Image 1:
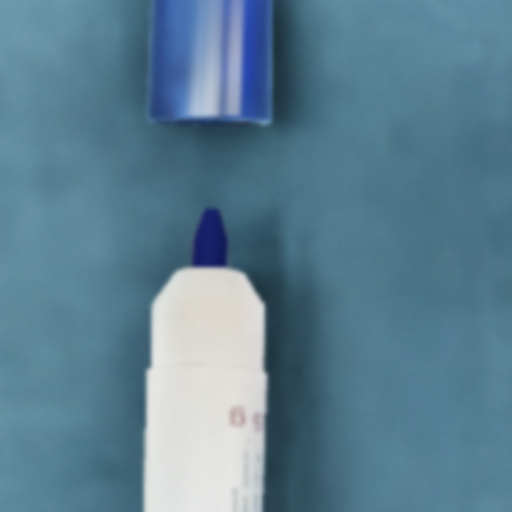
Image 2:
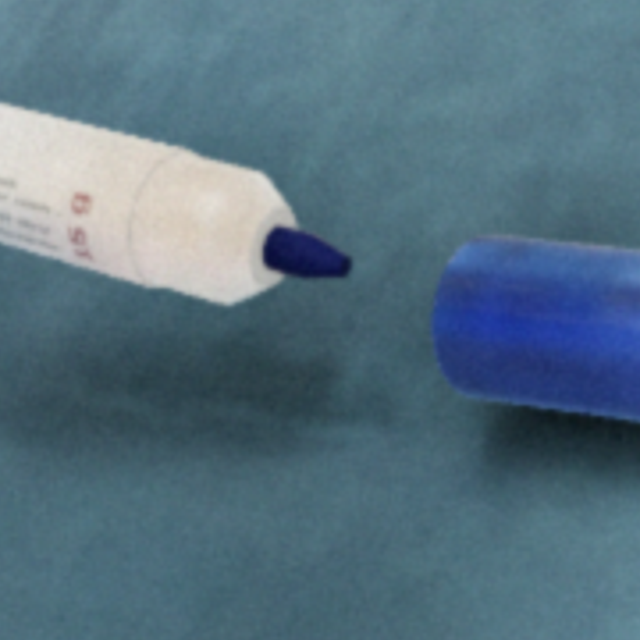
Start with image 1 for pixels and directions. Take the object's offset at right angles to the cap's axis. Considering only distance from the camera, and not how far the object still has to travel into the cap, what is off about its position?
It is too close to the camera
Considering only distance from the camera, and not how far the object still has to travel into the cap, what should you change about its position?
Move it farther from the camera
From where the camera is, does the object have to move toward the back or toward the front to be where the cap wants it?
back
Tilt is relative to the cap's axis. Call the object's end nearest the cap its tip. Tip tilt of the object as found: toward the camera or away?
As found, the tip is tilted 16° away from the camera.
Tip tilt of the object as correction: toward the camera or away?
As correction, the tip should be tilted 16° toward the camera.
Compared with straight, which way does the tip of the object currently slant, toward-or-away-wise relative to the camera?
Away from the camera
